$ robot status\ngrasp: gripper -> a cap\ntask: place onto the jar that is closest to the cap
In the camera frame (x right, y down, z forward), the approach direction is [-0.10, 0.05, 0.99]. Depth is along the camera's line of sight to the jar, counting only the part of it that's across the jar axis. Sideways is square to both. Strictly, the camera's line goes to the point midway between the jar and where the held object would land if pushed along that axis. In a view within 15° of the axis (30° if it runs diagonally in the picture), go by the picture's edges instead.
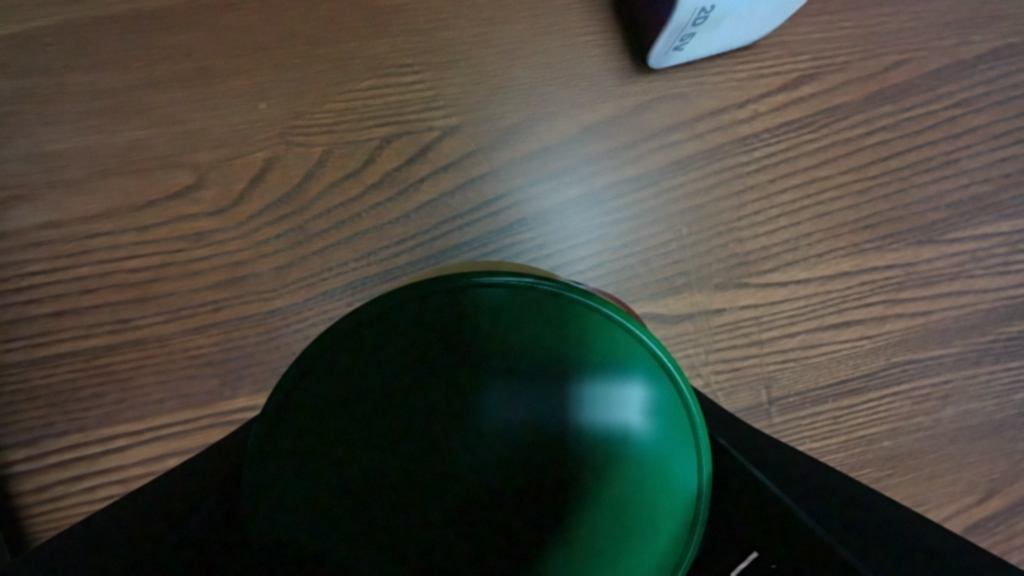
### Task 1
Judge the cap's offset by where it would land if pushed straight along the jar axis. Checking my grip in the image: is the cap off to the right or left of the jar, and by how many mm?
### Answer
Left, 22 mm

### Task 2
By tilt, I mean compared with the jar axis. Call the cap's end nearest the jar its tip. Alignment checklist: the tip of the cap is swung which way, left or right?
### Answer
right

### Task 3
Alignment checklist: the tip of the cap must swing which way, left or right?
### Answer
left

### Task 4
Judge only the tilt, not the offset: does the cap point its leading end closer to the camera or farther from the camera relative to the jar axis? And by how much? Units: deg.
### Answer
closer, 8°

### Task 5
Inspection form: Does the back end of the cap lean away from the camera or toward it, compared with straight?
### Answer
The back end leans 8° away from the camera.

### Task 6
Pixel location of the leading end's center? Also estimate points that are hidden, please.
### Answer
[488, 425]

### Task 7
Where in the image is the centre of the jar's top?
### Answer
[570, 380]

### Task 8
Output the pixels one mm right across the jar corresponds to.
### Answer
3.3

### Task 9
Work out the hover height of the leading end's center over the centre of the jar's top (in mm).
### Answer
32 mm

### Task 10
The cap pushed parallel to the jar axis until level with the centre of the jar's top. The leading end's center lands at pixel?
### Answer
[485, 385]

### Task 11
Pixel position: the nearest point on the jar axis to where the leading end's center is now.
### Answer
[613, 417]

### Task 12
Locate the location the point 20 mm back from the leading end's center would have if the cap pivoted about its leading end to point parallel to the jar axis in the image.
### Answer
[492, 479]
